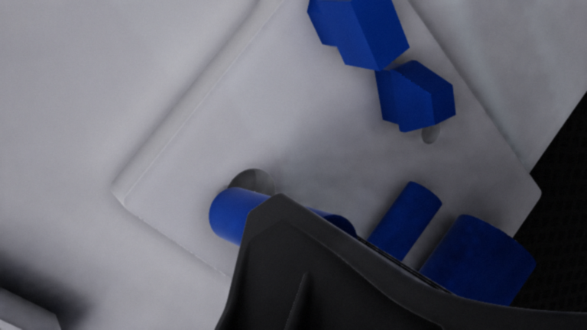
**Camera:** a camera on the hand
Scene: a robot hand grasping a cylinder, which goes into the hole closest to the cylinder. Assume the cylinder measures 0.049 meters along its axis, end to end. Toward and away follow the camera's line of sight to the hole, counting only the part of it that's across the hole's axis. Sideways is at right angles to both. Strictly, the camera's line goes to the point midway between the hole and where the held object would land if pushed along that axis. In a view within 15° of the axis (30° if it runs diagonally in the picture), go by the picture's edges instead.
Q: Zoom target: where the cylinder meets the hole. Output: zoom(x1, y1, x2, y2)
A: zoom(160, 140, 310, 290)
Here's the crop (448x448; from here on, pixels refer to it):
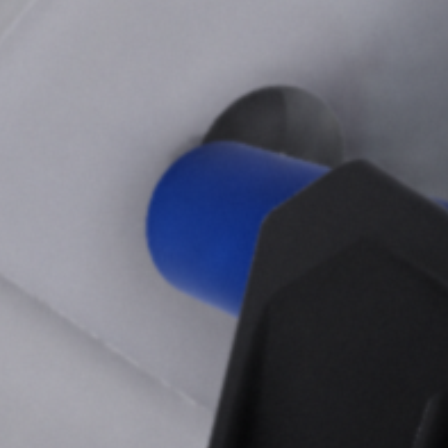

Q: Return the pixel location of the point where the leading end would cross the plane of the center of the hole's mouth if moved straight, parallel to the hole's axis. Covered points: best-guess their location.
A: (201, 208)

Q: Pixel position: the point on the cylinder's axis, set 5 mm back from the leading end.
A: (240, 228)

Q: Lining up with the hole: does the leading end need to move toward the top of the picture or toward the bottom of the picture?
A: up

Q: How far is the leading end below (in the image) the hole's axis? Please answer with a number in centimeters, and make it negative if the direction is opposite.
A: +0.76

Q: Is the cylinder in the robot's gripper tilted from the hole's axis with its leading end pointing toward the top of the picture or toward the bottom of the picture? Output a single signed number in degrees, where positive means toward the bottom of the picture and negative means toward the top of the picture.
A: +8

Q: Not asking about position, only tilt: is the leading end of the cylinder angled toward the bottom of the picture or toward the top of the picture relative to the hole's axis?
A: down

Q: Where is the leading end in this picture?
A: (217, 219)

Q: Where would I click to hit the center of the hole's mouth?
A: (271, 165)

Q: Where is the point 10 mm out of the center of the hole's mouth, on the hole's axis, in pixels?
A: (317, 196)

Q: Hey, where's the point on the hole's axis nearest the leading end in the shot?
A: (288, 176)

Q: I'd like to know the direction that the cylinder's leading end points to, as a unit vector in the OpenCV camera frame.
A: [-0.54, -0.10, 0.84]

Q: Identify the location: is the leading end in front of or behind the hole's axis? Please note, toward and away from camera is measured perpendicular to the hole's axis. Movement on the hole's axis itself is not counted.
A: in front

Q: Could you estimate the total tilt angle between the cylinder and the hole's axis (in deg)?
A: 9°
